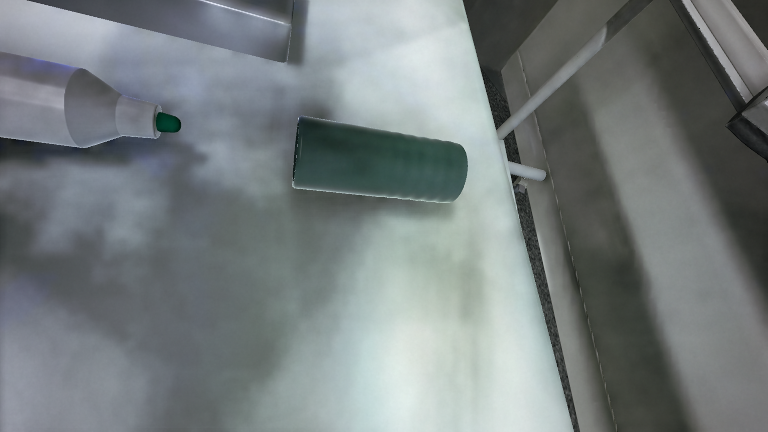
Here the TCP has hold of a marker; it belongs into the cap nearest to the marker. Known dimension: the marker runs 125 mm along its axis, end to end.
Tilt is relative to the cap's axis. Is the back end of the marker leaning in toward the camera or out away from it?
toward

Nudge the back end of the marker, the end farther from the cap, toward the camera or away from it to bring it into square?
Away from it

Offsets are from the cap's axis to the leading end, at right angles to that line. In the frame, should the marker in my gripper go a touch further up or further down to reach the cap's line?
down

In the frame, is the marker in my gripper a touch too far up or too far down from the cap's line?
up

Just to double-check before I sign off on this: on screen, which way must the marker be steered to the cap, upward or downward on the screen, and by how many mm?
Downward, 2.3 mm
